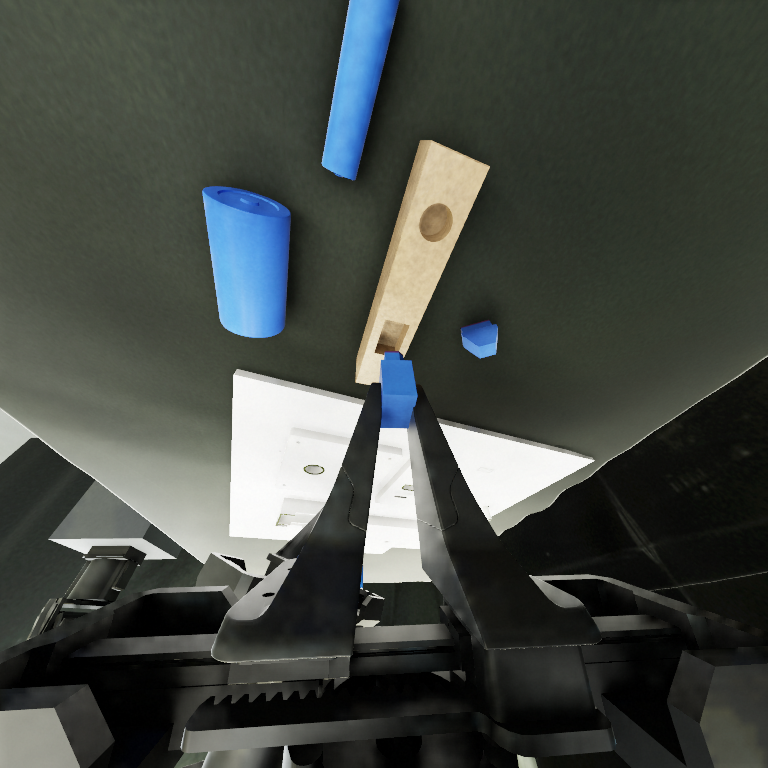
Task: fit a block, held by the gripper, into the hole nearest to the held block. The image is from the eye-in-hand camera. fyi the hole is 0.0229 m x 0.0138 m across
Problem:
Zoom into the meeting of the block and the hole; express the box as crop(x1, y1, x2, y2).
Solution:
crop(290, 280, 470, 460)
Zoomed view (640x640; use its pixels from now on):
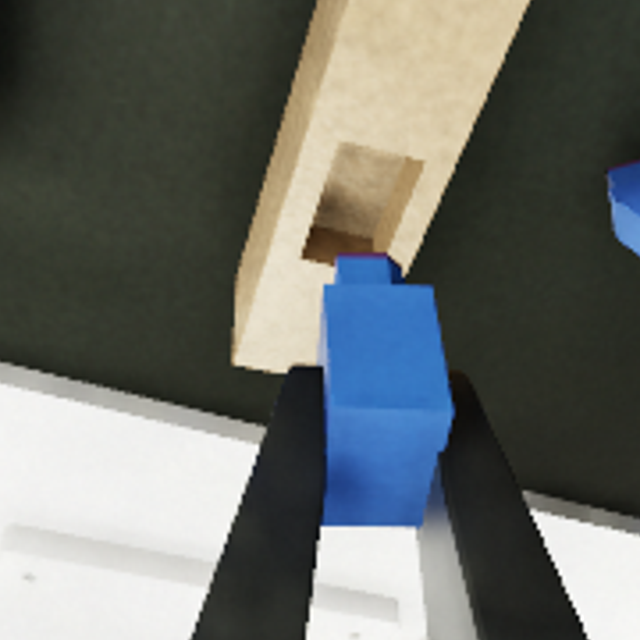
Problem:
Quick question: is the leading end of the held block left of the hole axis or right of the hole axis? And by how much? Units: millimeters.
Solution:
Left, 0.9 mm
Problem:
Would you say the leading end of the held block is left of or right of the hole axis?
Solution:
Left
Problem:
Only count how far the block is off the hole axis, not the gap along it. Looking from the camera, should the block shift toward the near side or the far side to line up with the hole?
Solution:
Far side
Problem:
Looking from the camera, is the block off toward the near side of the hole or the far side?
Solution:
Near side
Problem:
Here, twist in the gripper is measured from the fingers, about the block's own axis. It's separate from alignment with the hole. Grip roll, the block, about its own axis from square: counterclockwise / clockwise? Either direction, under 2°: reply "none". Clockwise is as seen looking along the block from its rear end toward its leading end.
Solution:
none
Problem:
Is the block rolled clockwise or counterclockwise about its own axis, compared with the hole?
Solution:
Counterclockwise
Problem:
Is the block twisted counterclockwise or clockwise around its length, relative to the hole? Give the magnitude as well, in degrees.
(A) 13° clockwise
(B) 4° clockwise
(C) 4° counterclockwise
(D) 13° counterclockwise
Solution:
D
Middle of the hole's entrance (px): (359, 212)
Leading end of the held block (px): (363, 303)
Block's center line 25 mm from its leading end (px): (378, 459)
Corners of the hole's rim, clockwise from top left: (339, 139), (426, 161), (377, 276), (298, 259)
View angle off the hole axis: 34°
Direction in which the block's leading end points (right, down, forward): [-0.04, -0.73, 0.68]
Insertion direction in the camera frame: [-0.04, -0.69, 0.72]
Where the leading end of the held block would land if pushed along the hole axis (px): (349, 170)
